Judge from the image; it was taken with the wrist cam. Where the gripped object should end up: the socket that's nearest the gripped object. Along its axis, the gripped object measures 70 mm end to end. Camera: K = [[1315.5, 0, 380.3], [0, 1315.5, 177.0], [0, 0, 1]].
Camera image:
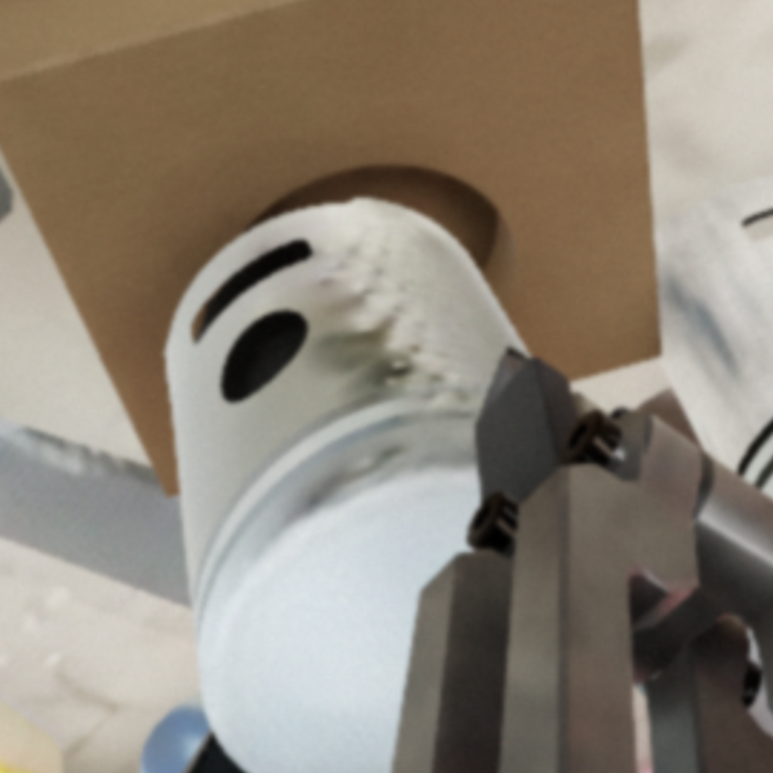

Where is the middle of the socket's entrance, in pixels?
(371, 288)
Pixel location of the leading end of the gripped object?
(333, 346)
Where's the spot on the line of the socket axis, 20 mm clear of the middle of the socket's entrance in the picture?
(393, 365)
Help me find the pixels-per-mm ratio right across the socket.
5.4
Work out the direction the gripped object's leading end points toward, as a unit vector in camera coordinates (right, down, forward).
[-0.21, -0.44, 0.87]
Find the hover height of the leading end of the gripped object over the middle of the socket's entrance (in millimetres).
22.1 mm
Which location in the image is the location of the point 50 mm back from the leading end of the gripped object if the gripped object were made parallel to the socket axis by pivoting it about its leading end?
(395, 600)
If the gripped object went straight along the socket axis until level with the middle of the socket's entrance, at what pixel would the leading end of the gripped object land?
(312, 260)
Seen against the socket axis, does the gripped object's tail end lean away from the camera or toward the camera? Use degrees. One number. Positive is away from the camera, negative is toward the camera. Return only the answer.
-11
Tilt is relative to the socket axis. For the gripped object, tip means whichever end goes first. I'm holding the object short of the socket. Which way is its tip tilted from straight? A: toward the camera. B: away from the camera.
B
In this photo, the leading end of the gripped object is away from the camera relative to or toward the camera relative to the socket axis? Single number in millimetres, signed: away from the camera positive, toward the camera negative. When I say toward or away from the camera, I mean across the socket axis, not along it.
-10.9
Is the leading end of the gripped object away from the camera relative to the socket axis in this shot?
no
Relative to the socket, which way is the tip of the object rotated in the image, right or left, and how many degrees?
Left, 3 degrees
